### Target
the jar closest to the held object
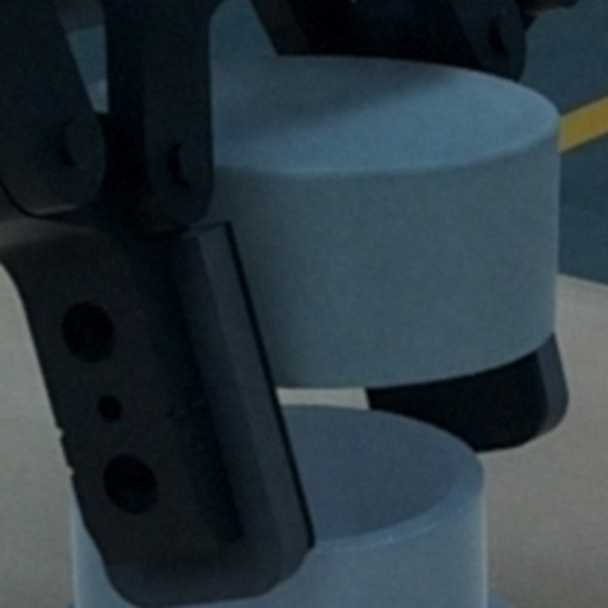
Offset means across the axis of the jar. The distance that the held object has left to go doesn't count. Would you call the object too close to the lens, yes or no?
No
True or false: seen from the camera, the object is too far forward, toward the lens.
False
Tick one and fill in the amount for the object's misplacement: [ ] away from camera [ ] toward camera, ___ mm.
Away from camera, 10.6 mm
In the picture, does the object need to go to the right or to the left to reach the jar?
It needs to go to the left.
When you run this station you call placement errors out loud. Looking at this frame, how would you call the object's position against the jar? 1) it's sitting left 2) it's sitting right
2
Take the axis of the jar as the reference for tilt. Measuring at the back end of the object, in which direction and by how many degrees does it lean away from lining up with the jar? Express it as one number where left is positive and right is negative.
-2°
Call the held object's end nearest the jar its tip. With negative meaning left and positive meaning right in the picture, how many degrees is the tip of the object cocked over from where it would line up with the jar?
-2°
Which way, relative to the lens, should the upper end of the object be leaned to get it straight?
Toward the lens
